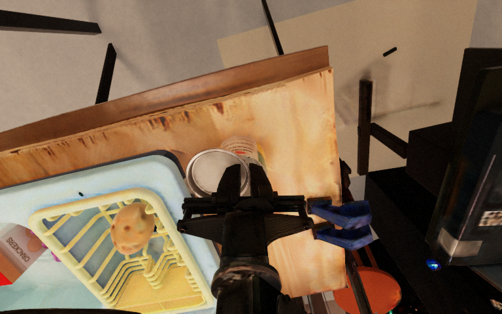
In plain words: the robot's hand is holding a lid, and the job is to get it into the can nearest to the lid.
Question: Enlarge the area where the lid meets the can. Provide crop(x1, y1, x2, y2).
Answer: crop(120, 90, 300, 270)
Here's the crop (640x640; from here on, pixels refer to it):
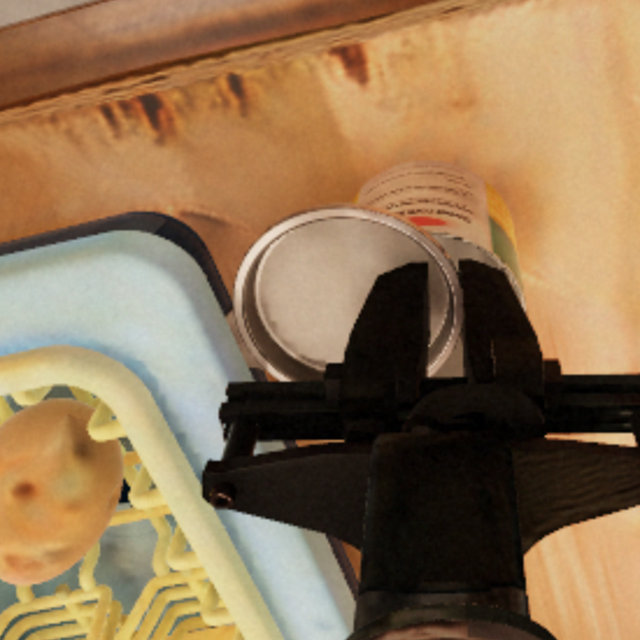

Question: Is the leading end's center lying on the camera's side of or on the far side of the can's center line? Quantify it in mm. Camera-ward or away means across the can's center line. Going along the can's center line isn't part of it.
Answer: 9.3 mm to the camera's side

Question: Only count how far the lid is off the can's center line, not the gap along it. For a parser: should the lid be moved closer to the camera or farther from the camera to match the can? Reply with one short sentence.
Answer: It should be moved farther from the camera.
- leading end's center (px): [352, 294]
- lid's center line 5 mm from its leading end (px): [350, 304]
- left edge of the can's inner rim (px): [325, 310]
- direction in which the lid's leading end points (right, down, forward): [-0.02, -0.44, 0.90]
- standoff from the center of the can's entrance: 4.6 mm
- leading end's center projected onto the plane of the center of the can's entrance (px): [354, 286]
